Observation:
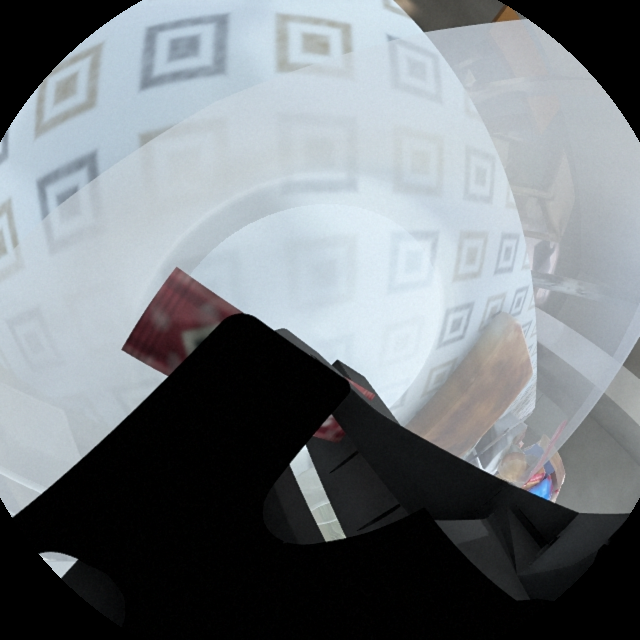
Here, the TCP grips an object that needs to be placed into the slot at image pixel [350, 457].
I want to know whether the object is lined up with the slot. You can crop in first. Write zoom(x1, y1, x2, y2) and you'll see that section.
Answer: zoom(80, 280, 440, 640)
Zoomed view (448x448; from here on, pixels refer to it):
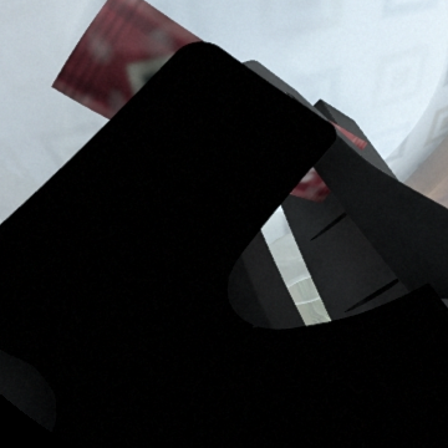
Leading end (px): (344,174)
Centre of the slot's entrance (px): (336,220)
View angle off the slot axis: 35 degrees
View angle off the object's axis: 38 degrees
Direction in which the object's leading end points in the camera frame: [0.66, 0.51, 0.55]
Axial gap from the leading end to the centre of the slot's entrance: 4.7 mm
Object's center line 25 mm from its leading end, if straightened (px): (295,154)
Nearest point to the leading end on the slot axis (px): (328,219)
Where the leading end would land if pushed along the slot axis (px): (351,177)

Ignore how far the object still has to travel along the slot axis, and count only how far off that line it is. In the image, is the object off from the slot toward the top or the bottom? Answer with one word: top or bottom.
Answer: top

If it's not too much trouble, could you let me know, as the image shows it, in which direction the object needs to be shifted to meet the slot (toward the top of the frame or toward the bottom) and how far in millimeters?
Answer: Toward the bottom of the frame, 16.4 mm

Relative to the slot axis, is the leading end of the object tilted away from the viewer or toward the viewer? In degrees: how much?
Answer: 1 degree toward

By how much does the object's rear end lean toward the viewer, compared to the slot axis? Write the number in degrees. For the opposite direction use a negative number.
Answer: -1

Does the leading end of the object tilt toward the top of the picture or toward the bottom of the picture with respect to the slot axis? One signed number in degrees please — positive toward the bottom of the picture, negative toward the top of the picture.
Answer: 1
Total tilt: 1 degree
